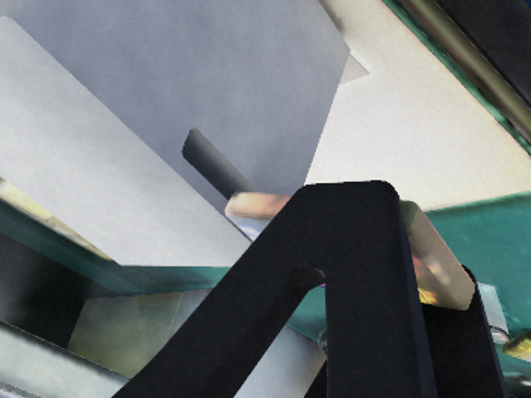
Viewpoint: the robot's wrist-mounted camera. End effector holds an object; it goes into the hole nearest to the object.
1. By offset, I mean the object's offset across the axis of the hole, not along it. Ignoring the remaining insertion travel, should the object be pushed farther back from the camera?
No.
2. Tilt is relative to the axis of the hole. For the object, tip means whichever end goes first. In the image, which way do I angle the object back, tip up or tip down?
Tip down
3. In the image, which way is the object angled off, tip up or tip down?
Tip up
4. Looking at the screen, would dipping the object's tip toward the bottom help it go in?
Yes
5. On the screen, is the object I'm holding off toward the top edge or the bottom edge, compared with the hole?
bottom
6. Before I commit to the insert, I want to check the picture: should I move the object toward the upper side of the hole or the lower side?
Move it toward the upper side in the picture.
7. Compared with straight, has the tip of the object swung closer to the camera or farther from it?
farther
